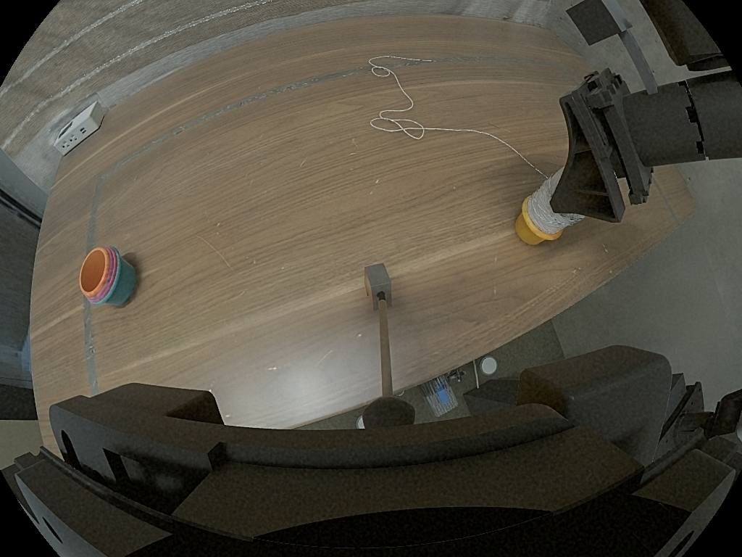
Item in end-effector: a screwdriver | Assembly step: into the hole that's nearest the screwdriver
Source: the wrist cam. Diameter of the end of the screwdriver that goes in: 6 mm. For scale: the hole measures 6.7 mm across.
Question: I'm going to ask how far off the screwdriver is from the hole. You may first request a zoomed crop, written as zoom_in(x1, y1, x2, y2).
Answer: zoom_in(330, 230, 430, 330)
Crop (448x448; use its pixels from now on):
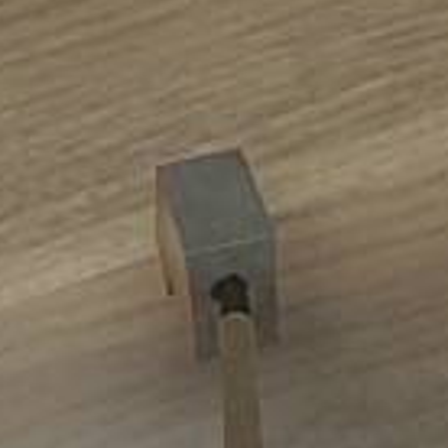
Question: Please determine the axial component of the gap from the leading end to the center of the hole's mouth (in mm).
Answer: 2.6
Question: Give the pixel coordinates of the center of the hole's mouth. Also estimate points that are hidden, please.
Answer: (229, 289)
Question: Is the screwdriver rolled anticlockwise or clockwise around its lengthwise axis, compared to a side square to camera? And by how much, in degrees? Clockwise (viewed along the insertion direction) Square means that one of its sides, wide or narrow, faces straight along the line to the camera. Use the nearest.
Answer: Can't tell exactly from this view: probably between 6° clockwise and 31° anticlockwise. A closer look or another angle would help.
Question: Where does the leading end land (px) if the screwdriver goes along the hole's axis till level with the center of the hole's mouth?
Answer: (229, 265)
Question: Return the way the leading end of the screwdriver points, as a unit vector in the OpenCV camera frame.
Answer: [0.00, -0.57, 0.82]
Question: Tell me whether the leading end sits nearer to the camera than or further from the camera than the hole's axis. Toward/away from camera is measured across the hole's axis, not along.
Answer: Nearer
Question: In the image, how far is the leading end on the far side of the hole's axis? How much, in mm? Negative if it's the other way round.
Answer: -6.3
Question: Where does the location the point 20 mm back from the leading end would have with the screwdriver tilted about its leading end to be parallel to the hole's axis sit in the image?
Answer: (263, 360)
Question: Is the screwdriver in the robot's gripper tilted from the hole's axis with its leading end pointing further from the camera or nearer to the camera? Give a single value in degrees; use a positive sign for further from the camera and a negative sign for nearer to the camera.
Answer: 13
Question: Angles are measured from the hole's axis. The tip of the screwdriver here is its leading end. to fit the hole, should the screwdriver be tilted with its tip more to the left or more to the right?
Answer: left
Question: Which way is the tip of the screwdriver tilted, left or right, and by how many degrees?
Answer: Right, 10 degrees
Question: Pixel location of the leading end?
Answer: (233, 276)
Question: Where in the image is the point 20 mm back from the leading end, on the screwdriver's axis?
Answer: (237, 348)
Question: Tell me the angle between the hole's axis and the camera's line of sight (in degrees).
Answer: 50
